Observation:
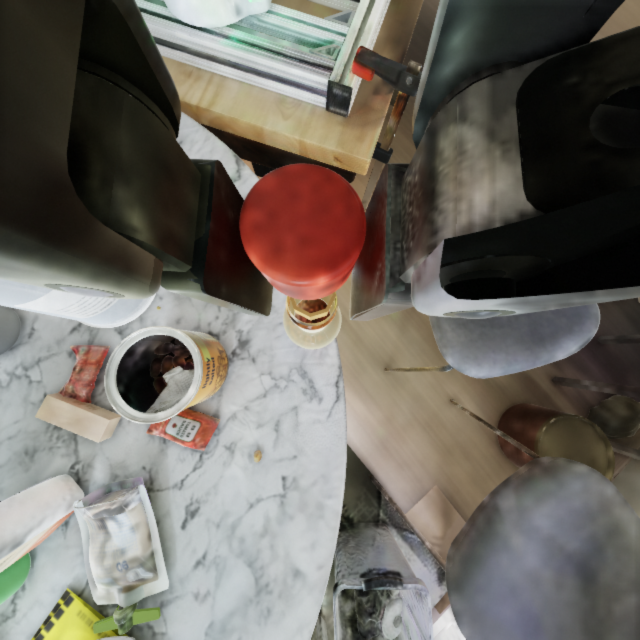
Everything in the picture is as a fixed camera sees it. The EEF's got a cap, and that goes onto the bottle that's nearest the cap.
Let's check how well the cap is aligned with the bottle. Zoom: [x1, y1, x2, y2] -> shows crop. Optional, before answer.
[210, 190, 380, 360]
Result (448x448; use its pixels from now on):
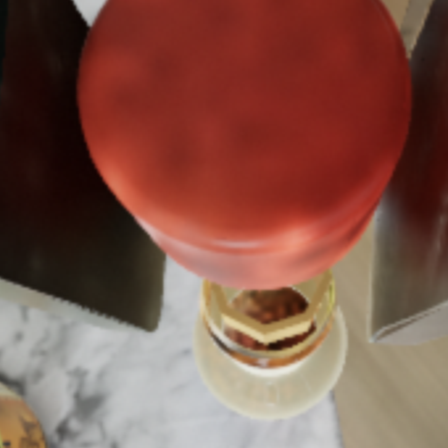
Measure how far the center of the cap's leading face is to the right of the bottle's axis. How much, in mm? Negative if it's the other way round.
-1
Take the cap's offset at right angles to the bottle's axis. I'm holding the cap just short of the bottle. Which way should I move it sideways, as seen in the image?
Right.
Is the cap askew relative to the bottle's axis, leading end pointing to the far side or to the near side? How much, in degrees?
far side, 1 degree
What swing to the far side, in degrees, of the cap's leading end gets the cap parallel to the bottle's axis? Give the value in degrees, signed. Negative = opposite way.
-1
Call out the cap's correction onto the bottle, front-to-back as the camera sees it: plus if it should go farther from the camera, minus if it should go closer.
-2 mm
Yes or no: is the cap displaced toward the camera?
No
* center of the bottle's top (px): (269, 272)
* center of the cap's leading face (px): (256, 163)
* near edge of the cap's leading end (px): (264, 290)
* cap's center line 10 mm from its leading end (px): (250, 106)
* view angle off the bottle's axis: 15 degrees
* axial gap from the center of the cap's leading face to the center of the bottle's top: 33 mm
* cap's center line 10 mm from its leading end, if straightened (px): (252, 103)
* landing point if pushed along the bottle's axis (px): (264, 262)
